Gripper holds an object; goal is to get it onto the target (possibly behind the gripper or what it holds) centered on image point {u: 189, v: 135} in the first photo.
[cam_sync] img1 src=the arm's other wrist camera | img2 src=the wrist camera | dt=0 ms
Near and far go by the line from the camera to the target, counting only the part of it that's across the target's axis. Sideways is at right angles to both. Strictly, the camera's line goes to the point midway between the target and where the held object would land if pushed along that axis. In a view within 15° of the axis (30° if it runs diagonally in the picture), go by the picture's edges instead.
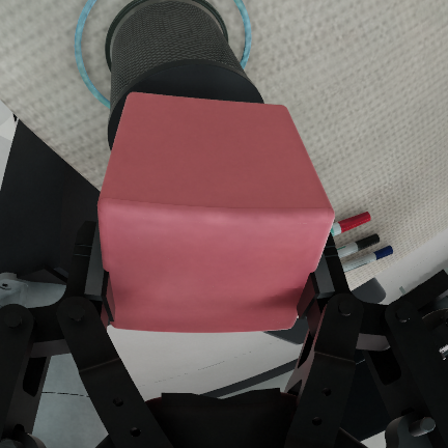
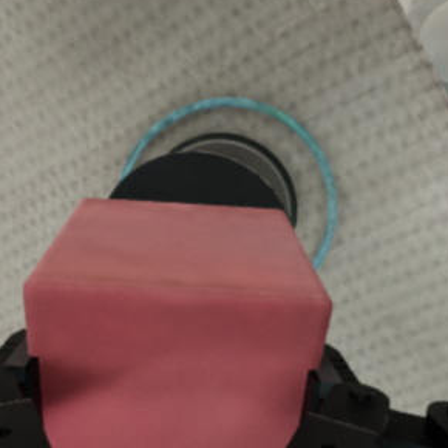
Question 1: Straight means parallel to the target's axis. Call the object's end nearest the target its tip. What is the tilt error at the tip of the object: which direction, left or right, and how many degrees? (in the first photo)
Right, 8°
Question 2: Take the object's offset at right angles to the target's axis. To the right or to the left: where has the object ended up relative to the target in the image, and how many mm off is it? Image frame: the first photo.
To the right, 2.3 mm
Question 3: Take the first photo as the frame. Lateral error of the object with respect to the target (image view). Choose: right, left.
Right
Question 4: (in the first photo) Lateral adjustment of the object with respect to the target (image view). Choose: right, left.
Left
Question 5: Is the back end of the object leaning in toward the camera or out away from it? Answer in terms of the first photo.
toward
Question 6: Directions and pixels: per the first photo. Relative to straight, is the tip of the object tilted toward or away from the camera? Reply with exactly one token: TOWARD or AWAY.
AWAY
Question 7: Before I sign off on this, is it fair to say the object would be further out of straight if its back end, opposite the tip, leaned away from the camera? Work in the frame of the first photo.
No
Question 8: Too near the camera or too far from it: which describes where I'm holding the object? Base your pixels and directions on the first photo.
Too near the camera.
